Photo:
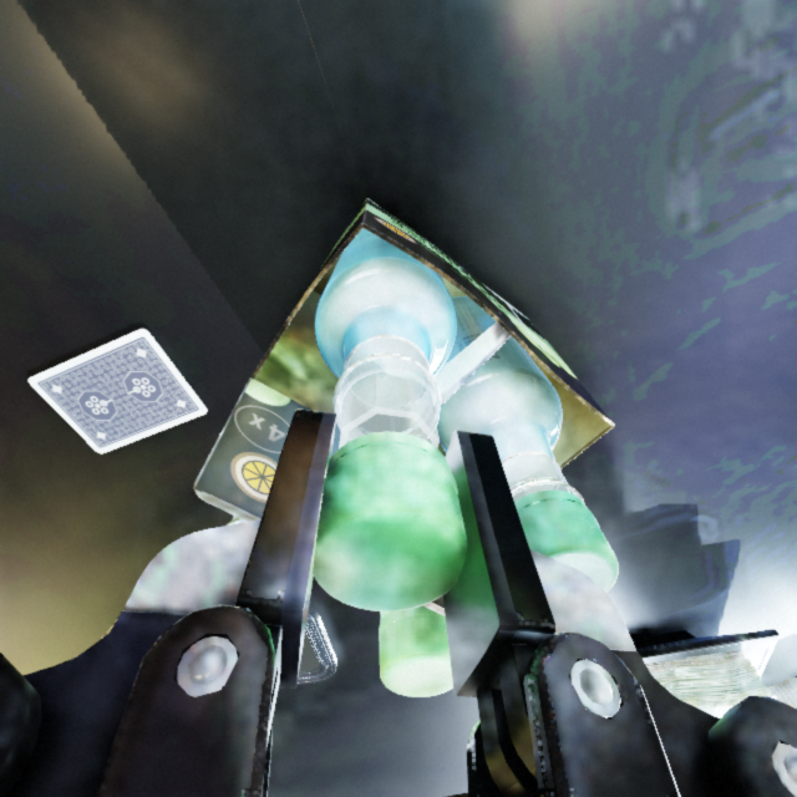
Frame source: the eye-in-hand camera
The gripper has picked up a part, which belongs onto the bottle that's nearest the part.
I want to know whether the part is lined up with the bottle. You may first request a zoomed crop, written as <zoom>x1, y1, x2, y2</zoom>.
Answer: <zoom>260, 330, 540, 610</zoom>
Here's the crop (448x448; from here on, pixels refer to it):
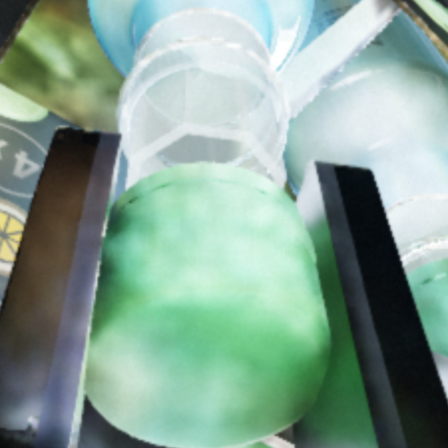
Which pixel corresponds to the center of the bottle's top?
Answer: [204, 192]
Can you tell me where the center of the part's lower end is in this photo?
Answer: [203, 246]
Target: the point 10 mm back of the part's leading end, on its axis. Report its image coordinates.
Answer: [204, 309]
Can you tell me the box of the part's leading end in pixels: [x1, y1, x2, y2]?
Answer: [99, 161, 306, 318]
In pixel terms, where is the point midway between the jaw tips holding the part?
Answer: [206, 204]
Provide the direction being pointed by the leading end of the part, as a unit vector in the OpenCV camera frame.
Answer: [-0.03, -0.50, 0.86]
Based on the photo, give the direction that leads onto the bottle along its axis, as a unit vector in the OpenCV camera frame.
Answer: [-0.03, -0.50, 0.87]
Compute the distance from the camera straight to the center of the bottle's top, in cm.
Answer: 8.2 cm
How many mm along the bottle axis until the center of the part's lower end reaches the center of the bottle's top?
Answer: 5 mm
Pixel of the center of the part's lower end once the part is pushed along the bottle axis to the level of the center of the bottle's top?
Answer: [203, 219]
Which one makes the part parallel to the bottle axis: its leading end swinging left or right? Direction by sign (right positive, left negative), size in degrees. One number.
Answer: 0
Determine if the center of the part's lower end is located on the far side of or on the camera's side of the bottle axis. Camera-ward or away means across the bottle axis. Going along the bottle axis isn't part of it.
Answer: far side
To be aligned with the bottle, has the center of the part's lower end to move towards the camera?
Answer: yes
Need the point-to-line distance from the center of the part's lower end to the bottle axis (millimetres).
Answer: 4
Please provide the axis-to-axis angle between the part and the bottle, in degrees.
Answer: 0
